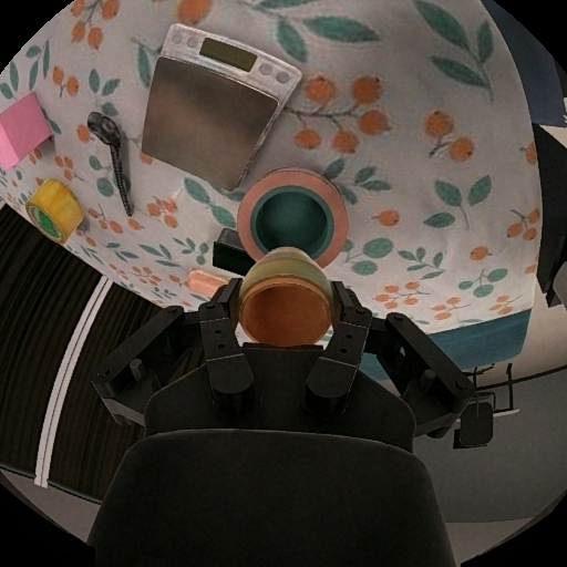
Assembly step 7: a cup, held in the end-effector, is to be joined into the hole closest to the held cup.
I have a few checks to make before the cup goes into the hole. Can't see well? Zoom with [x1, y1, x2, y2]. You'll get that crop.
[200, 160, 390, 350]
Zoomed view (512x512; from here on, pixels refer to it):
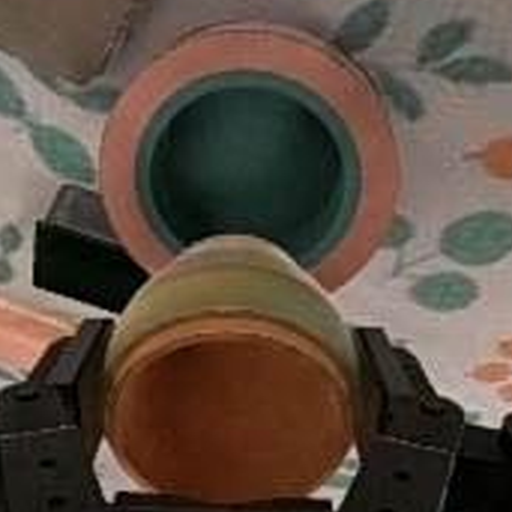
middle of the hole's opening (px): (246, 182)
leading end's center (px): (234, 299)
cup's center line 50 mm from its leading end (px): (229, 417)
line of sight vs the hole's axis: 20°
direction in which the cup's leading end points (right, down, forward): [0.03, -0.54, 0.84]
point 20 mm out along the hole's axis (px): (239, 205)
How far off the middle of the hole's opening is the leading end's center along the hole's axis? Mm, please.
Unclear at this size: about 11 to 32 mm. A closer look would help.
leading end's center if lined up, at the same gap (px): (236, 216)
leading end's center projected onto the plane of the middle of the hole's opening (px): (244, 257)
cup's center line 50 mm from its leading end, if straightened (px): (208, 413)
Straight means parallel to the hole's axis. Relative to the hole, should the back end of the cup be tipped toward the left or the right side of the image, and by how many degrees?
Toward the left side, 5 degrees
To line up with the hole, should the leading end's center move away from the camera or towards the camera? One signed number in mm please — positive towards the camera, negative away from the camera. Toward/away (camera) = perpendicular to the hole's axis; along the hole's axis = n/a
24.2
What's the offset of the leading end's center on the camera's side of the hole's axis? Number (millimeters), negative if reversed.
-24.2
